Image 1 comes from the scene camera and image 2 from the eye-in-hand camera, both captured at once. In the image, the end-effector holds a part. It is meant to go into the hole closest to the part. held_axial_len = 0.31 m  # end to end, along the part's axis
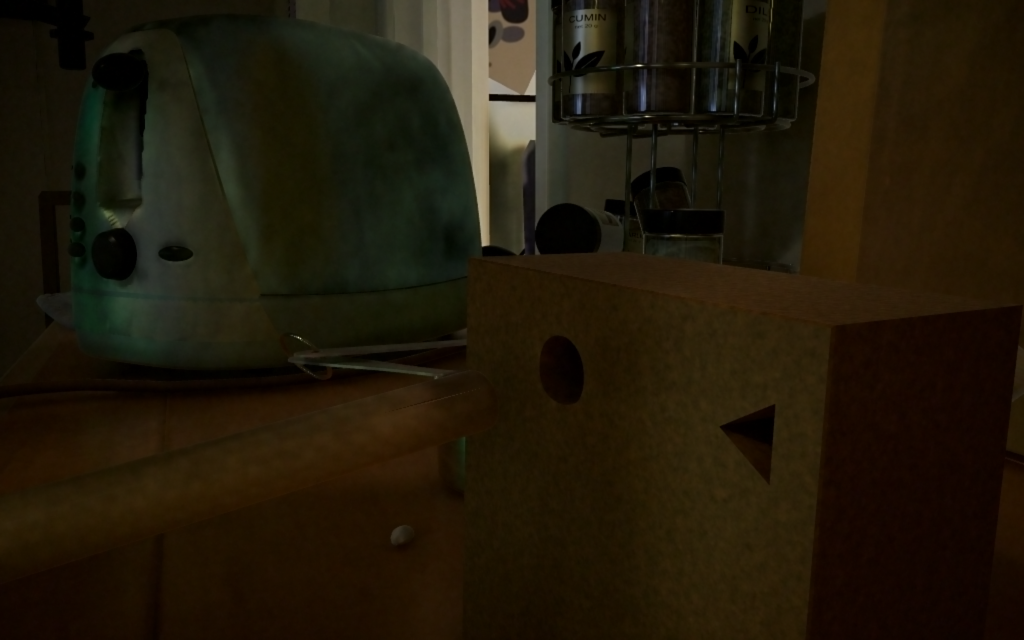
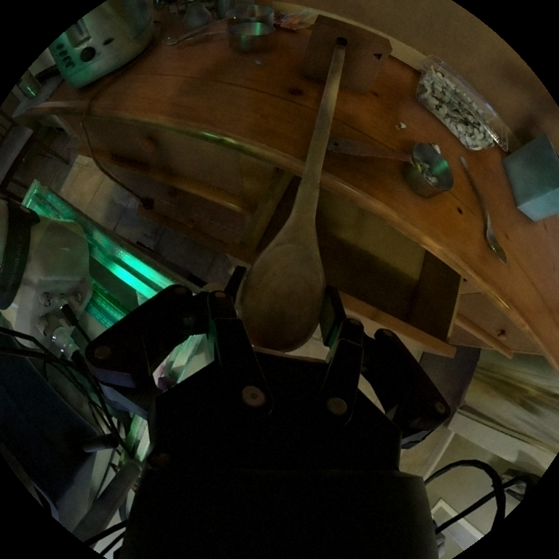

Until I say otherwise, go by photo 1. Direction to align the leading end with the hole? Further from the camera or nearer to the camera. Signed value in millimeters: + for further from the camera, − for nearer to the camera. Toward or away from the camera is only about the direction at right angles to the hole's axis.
-0.5
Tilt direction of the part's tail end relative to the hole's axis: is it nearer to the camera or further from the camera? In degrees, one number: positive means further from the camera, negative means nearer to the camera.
2
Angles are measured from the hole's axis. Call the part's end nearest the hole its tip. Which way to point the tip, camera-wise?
Away from the camera.
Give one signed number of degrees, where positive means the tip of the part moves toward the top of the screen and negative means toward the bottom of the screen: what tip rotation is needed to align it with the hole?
-7
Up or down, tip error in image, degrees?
Up 7°
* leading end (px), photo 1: (489, 398)
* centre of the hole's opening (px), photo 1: (560, 371)
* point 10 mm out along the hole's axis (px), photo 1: (513, 377)
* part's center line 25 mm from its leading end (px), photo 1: (351, 437)
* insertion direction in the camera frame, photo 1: [0.85, -0.07, 0.53]
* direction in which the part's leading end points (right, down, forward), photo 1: [0.84, -0.20, 0.50]
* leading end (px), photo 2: (340, 47)
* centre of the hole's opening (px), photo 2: (341, 41)
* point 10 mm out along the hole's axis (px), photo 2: (341, 44)
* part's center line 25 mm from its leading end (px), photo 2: (338, 57)
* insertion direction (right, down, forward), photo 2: [0.22, -0.97, 0.13]
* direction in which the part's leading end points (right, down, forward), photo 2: [0.23, -0.97, 0.00]
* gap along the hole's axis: 15.0 mm
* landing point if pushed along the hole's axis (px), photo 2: (340, 43)
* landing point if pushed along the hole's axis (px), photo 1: (561, 388)
